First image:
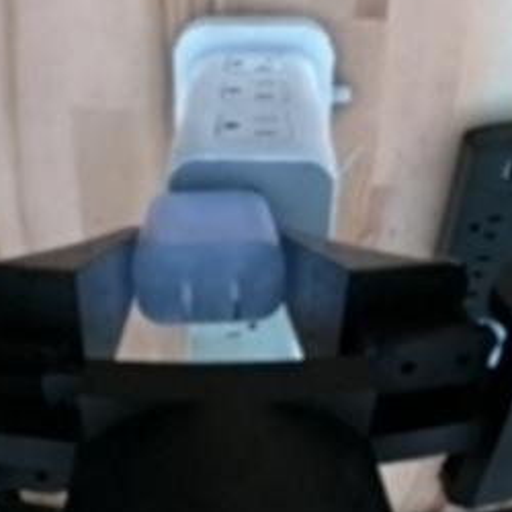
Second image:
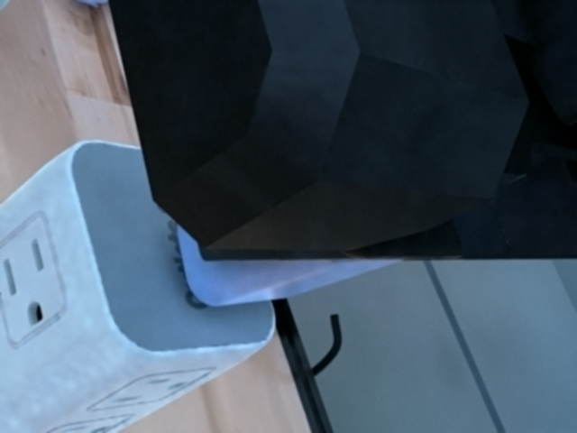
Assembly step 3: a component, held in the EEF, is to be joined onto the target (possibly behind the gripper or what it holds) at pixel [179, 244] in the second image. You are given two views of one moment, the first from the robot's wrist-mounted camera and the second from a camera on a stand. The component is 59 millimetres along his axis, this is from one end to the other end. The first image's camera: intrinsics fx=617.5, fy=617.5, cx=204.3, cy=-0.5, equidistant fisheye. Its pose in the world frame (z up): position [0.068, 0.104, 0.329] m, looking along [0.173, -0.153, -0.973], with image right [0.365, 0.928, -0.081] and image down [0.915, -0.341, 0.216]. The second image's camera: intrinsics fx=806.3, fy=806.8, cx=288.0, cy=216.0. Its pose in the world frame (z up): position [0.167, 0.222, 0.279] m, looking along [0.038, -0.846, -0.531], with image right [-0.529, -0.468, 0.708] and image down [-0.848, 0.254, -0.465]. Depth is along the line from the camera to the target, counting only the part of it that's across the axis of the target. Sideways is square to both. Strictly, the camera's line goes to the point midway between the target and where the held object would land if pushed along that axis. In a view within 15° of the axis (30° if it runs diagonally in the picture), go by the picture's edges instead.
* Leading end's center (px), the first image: (206, 227)
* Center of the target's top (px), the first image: (250, 230)
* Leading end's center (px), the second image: (242, 253)
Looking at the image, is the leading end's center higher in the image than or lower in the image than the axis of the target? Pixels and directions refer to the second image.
Lower
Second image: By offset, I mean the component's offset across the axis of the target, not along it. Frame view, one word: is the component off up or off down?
down
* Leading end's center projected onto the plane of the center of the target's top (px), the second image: (224, 264)
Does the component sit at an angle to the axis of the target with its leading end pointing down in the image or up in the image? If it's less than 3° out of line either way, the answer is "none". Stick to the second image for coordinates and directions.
Up
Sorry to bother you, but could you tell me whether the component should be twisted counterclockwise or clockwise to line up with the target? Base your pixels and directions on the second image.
Clockwise
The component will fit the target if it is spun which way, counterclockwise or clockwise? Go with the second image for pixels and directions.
clockwise
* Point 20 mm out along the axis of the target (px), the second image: (230, 208)
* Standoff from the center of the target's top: 7 mm
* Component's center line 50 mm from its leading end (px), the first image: (210, 297)
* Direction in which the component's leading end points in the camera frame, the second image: [-0.69, 0.29, 0.66]
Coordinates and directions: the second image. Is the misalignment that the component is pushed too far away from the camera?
Yes
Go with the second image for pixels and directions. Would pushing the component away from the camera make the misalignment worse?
Yes
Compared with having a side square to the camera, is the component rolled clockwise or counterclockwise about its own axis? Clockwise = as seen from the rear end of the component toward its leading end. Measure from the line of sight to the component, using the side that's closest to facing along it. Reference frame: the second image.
Clockwise
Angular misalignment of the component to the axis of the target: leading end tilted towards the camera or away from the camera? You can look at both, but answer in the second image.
Away
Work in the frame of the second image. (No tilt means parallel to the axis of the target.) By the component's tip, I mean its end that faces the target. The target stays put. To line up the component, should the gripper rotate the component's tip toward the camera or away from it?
Rotate the tip 10° toward the camera.
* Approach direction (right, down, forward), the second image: [-0.71, 0.47, 0.53]
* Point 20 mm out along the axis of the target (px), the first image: (249, 263)
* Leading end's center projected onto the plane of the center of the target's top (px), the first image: (208, 216)
